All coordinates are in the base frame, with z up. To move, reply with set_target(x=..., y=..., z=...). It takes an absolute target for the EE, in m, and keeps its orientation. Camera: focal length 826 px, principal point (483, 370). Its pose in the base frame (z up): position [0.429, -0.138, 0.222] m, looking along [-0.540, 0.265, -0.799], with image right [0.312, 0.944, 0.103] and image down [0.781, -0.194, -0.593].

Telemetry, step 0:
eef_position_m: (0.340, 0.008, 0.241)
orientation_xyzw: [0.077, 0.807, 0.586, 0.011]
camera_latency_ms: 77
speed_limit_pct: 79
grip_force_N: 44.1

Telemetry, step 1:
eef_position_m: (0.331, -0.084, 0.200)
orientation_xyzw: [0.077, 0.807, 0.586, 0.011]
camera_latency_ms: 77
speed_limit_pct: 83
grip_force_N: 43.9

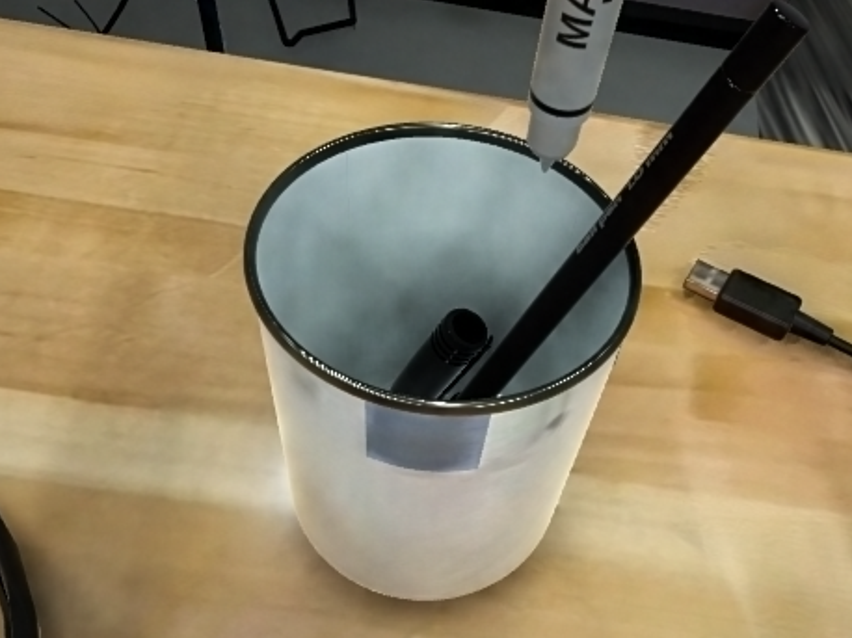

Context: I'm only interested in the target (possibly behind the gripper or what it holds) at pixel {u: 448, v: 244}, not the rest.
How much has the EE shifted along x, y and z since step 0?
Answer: (-0.009, -0.092, -0.041)
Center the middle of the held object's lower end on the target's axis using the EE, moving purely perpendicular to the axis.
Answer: set_target(x=0.331, y=-0.101, z=0.200)
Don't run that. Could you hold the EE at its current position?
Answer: set_target(x=0.331, y=-0.084, z=0.200)
